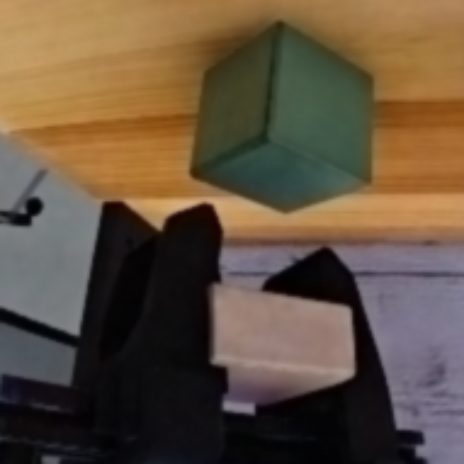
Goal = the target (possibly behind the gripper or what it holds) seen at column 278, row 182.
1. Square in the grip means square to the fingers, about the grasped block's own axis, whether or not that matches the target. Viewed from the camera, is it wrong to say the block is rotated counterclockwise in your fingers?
No
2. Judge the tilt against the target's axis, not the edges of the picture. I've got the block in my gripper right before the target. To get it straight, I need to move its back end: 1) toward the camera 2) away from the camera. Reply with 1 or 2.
2
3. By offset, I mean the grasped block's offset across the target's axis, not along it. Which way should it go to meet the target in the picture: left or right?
Right
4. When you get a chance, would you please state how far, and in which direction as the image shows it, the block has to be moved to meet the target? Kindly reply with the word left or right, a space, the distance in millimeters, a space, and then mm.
right 2.9 mm
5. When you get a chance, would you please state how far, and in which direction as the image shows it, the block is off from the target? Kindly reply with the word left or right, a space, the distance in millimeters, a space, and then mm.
left 2.9 mm
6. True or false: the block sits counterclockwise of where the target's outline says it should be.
True.
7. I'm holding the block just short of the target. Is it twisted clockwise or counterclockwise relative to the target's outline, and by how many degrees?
Counterclockwise, 10.9 degrees.
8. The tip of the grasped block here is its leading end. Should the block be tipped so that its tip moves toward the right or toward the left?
Its tip should move toward the right.
